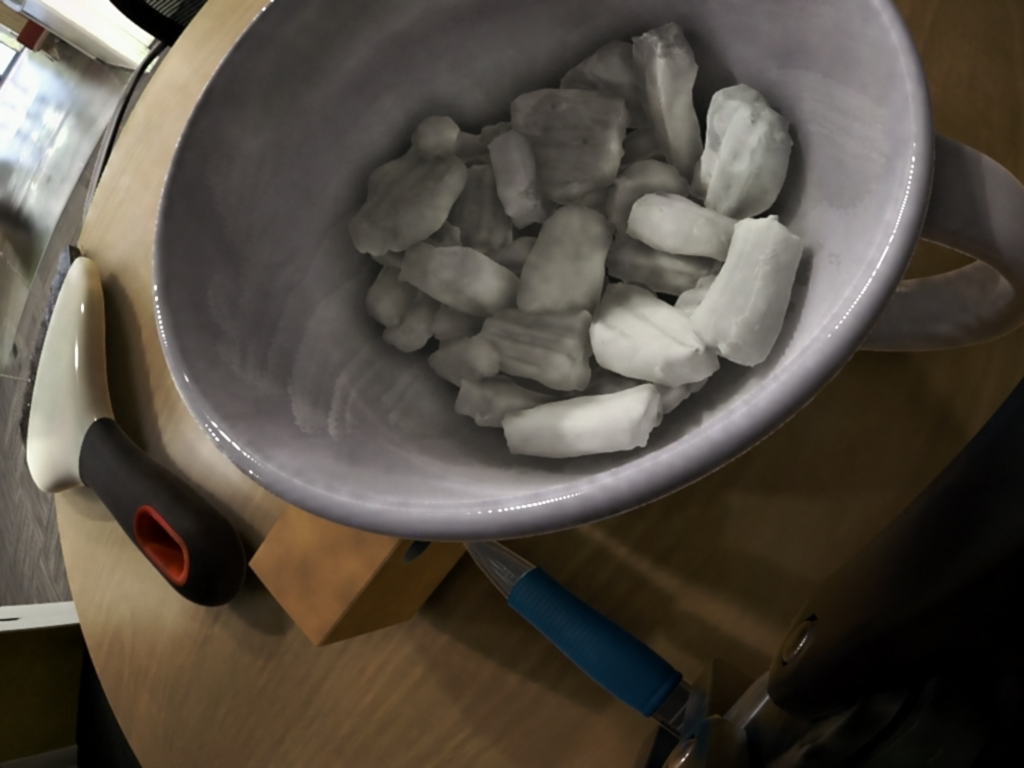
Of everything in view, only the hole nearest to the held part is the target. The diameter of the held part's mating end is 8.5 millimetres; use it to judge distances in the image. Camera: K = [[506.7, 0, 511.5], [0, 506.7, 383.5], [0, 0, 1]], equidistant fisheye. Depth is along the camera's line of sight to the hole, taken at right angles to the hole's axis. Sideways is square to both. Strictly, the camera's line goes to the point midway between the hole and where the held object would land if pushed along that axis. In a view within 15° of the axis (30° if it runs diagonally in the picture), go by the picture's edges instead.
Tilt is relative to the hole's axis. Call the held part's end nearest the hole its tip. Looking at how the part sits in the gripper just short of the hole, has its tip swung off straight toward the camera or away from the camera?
Its tip has swung 13° away from the camera.

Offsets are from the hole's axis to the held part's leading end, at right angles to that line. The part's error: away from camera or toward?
Away from the camera.

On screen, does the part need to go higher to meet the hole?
No
